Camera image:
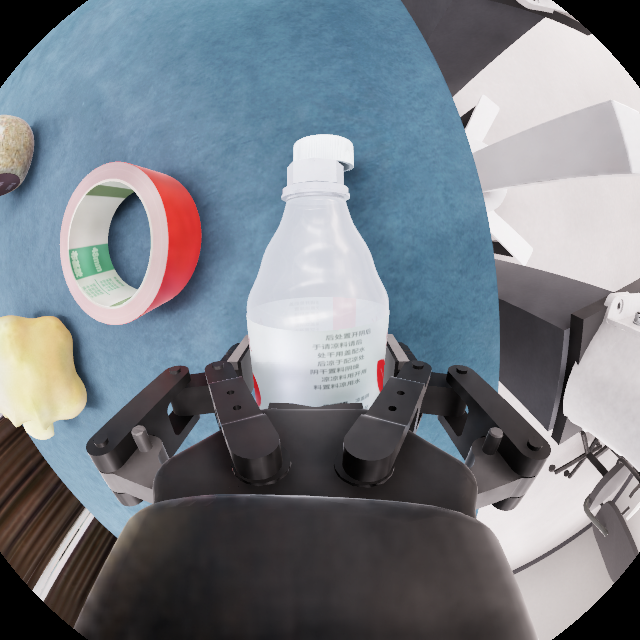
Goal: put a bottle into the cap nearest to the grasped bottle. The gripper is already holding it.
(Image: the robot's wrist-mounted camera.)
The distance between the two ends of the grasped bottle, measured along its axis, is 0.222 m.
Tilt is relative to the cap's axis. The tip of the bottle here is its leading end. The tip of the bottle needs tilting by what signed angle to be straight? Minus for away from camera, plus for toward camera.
+3.4°
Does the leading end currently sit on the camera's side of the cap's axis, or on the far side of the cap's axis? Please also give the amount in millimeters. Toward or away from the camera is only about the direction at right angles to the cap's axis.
Unclear from this view: somewhere between 18.0 mm to the camera's side and 8.0 mm to the camera's side. I'd look again from closer, or from another side.
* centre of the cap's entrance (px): (323, 167)
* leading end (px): (315, 166)
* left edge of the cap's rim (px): (297, 168)
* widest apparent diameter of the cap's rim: 53 px
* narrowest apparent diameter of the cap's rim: 12 px
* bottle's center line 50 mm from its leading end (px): (316, 269)
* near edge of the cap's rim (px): (323, 160)
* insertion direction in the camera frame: [-0.02, -0.95, -0.31]
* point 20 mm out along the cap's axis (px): (324, 203)
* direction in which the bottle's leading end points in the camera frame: [-0.02, -0.97, -0.26]
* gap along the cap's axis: 3.1 mm
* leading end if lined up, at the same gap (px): (323, 172)
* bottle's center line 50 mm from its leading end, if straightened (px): (316, 268)
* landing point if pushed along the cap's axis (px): (315, 160)
